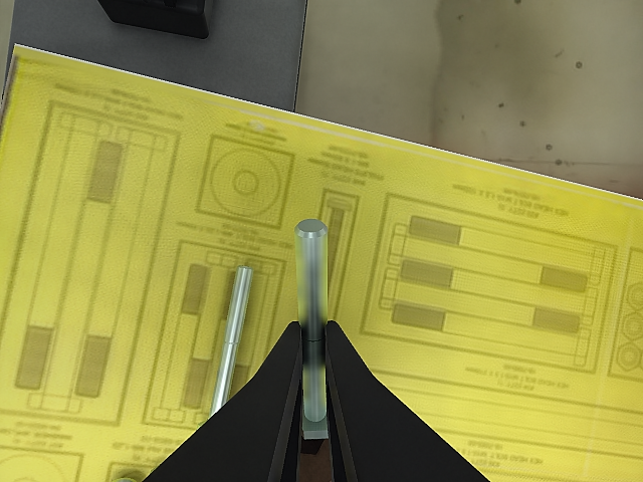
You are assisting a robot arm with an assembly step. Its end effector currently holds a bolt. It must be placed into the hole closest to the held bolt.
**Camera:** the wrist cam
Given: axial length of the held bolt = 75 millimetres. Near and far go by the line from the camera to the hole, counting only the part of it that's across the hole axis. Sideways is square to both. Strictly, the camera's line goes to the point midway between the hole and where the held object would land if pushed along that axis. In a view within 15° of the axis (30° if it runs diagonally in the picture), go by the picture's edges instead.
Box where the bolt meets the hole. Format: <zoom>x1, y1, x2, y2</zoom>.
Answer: <zoom>230, 280, 430, 480</zoom>
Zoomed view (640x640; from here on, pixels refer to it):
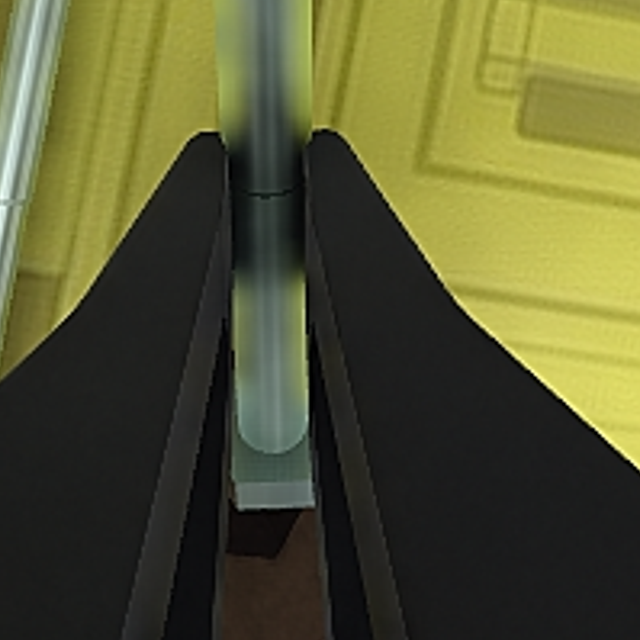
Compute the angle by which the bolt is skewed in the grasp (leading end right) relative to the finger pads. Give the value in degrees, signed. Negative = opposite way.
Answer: 0.1
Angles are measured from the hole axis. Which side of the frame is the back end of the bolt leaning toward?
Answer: Left
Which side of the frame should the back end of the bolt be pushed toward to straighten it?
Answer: Right
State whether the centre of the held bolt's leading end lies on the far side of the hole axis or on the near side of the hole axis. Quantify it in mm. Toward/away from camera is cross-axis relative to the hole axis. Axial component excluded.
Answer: 1.3 mm to the near side
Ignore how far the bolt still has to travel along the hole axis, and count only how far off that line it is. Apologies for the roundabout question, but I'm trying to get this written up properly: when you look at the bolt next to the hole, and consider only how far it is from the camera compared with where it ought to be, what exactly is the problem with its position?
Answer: It's too close to the camera
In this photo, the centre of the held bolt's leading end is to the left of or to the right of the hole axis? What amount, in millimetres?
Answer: 1.9 mm right
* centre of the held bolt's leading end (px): (273, 451)
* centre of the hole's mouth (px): (237, 489)
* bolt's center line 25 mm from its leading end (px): (269, 292)
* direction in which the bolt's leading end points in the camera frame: [0.01, 0.83, 0.55]
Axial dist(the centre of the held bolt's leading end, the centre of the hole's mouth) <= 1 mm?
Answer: no
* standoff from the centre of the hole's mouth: 10.7 mm
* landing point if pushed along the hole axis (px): (248, 508)
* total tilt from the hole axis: 15.2 degrees
